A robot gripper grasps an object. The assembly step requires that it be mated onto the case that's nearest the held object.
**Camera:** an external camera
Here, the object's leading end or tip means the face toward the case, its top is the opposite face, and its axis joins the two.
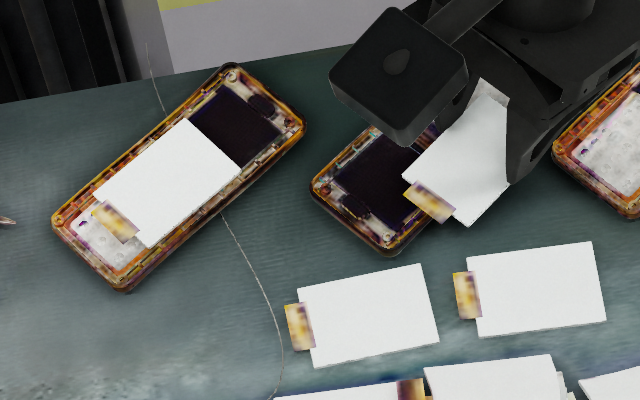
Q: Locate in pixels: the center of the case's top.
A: (436, 137)
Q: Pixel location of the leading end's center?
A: (476, 160)
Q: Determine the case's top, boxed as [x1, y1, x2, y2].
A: [301, 23, 569, 258]
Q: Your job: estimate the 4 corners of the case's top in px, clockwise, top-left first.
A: (301, 186), (482, 23), (569, 89), (387, 258)
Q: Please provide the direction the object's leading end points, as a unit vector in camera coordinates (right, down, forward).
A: [0.10, 0.46, 0.88]
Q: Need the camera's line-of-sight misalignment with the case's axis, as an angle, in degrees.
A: 31°
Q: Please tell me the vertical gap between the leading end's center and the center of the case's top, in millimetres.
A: 6.7 mm
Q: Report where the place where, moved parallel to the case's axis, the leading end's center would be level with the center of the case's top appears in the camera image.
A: (476, 167)
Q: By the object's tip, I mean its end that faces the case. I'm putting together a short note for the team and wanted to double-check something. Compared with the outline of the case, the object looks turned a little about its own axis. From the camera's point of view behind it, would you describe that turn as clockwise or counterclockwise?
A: Counterclockwise
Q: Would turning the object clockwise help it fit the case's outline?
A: Yes.
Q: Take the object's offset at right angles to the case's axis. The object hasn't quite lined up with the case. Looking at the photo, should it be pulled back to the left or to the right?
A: It should be pulled back to the left.
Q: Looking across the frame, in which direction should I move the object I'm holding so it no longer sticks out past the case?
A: To the left.
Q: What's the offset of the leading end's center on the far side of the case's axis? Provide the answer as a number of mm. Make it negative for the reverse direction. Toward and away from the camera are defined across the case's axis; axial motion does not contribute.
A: -17.4
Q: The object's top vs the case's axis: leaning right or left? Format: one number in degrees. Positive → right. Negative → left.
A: -1
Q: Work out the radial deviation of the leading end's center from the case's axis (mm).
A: 25.2 mm
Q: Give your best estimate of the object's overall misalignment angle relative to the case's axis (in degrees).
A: 3°
